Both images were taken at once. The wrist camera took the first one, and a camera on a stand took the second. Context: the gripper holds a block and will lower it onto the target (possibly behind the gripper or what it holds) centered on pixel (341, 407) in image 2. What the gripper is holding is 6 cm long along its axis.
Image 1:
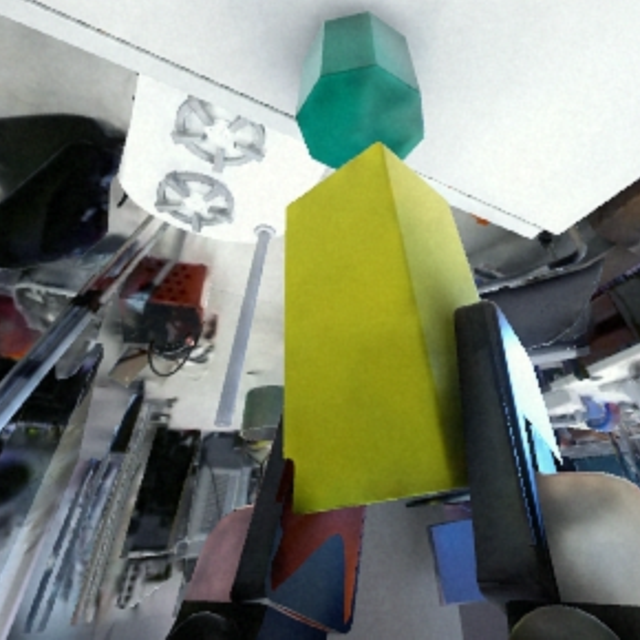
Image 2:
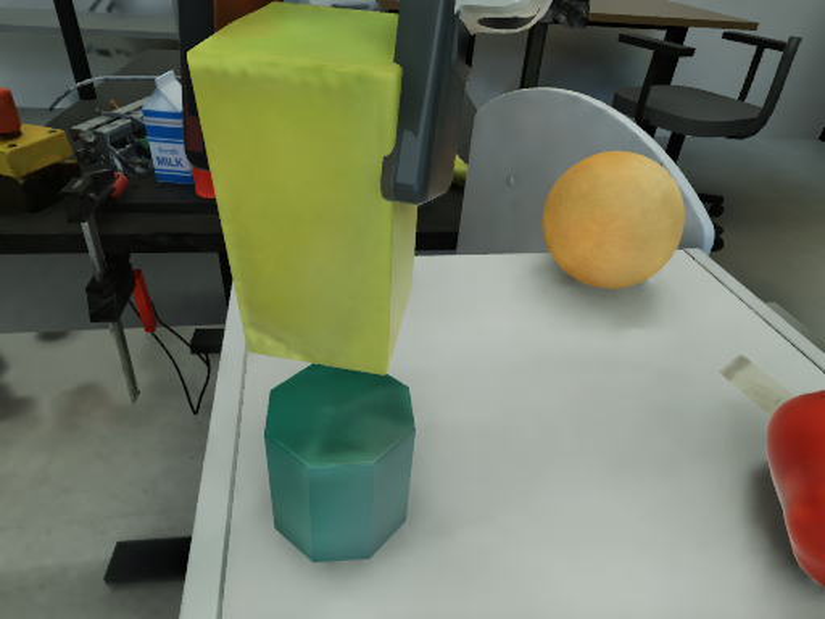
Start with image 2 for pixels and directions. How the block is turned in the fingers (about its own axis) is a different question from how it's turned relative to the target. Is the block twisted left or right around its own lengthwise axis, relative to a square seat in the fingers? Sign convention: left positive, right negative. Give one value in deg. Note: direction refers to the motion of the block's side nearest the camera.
-6
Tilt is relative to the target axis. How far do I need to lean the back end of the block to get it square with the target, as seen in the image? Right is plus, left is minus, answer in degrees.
2°
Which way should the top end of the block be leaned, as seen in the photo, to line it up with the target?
Right
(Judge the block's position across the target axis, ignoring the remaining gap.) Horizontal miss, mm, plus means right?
-1.2 mm
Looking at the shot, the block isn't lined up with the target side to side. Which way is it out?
Left
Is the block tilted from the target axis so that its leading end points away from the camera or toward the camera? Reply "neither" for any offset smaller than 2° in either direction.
away
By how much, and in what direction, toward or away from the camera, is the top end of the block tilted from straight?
7° toward the camera
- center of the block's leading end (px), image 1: (368,202)
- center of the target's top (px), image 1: (362,128)
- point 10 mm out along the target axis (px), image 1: (363,149)
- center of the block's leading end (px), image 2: (335,317)
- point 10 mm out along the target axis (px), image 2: (341,378)
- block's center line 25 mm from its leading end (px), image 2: (330,223)
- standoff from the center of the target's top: 2.96 cm
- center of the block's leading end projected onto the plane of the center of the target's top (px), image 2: (336,412)
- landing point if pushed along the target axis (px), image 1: (364,133)
